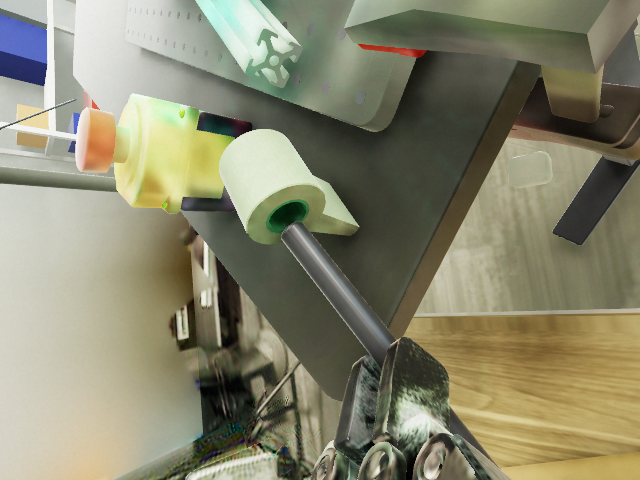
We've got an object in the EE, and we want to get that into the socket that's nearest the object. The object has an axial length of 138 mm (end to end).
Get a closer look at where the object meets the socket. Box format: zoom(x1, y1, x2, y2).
zoom(260, 170, 390, 300)
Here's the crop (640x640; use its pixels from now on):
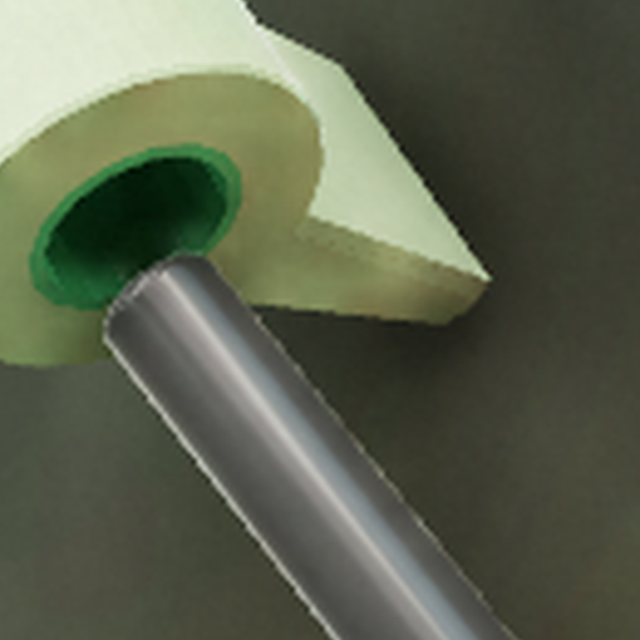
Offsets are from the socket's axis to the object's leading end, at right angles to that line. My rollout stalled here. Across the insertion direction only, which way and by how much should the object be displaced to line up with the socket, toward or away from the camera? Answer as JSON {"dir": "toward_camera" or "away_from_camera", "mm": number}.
{"dir": "toward_camera", "mm": 4.2}
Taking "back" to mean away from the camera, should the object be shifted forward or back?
forward
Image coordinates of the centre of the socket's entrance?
(138, 230)
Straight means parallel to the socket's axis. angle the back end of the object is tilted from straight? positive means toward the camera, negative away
-13°
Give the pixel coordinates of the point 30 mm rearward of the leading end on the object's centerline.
(369, 568)
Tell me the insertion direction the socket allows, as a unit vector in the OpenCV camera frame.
[-0.45, -0.75, 0.48]
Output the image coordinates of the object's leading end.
(148, 287)
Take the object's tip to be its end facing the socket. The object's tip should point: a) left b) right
b
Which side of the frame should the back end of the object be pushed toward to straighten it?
Left
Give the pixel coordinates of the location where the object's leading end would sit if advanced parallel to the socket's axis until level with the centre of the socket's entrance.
(135, 264)
